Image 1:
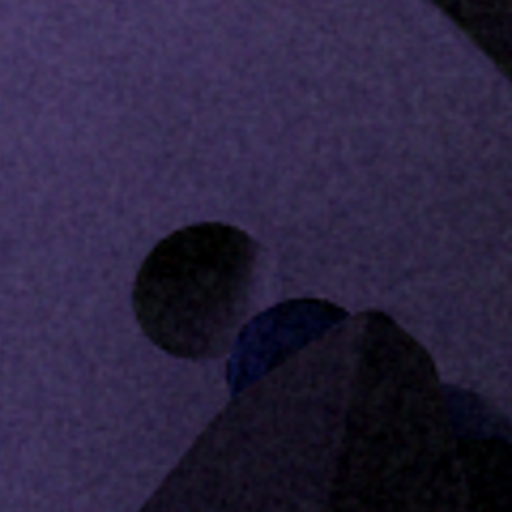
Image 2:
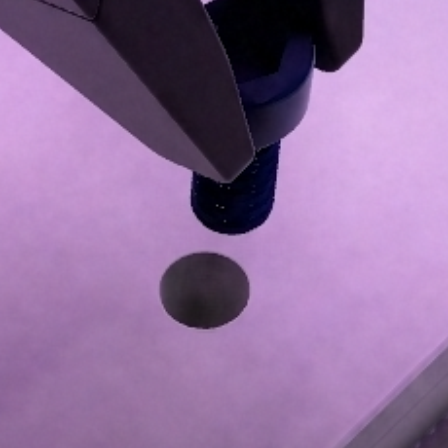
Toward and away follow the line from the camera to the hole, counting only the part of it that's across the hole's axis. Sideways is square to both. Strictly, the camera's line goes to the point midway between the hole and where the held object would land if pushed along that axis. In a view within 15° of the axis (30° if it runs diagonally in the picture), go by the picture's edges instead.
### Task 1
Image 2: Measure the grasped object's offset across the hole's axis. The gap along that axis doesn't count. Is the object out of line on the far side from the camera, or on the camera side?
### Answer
On the camera side, 1.5 mm.
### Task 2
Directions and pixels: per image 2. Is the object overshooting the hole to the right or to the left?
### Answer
right
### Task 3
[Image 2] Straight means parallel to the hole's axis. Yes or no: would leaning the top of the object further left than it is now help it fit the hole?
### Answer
yes
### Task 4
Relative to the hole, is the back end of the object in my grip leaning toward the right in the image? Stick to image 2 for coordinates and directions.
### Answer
Yes
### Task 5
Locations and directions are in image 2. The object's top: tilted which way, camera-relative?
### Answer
Toward the camera.
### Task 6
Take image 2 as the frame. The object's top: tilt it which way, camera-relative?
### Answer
Away from the camera.
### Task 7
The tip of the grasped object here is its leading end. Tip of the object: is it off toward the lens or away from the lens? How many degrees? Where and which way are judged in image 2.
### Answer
Away from the lens, 4°
